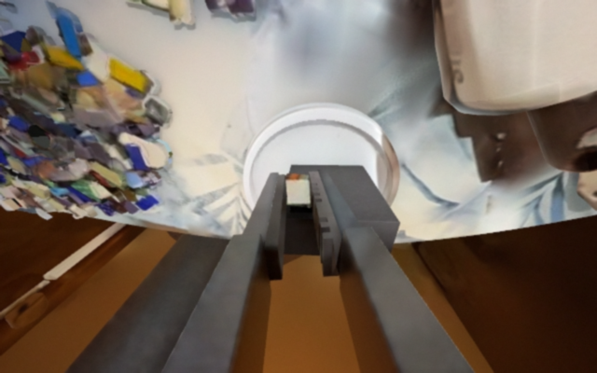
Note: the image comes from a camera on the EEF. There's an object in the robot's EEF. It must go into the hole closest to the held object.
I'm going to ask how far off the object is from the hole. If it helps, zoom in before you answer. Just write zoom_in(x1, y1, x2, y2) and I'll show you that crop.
zoom_in(250, 150, 350, 250)
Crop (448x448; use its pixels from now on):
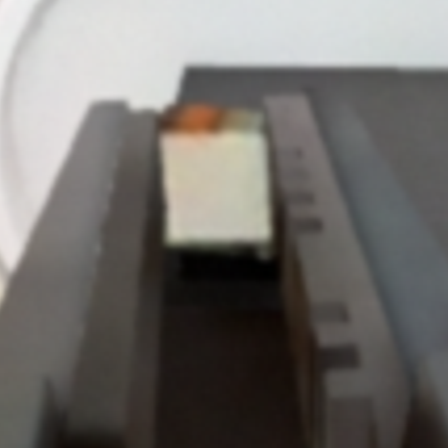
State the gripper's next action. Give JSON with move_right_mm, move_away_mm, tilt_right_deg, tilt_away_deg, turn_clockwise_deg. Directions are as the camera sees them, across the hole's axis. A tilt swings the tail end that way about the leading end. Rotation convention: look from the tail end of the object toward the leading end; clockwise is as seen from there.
{"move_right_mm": 1.7, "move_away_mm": 0.5, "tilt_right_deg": 0, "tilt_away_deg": 0, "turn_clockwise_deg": -10}
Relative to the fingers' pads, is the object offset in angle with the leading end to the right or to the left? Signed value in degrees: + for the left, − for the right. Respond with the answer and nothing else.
2.5
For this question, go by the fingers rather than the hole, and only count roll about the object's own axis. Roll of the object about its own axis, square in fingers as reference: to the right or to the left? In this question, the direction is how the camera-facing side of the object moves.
Left
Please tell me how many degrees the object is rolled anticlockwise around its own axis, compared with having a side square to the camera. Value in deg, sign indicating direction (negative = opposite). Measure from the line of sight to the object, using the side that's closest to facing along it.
-14.0
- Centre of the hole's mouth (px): (237, 267)
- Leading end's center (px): (221, 240)
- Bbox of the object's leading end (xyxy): [161, 223, 280, 259]
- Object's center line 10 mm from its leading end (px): (220, 155)
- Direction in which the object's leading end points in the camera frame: [0.01, 0.88, 0.48]
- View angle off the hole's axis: 54.4 degrees
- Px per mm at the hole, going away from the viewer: 5.5
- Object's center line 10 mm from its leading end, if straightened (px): (219, 155)
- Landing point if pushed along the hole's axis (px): (221, 269)
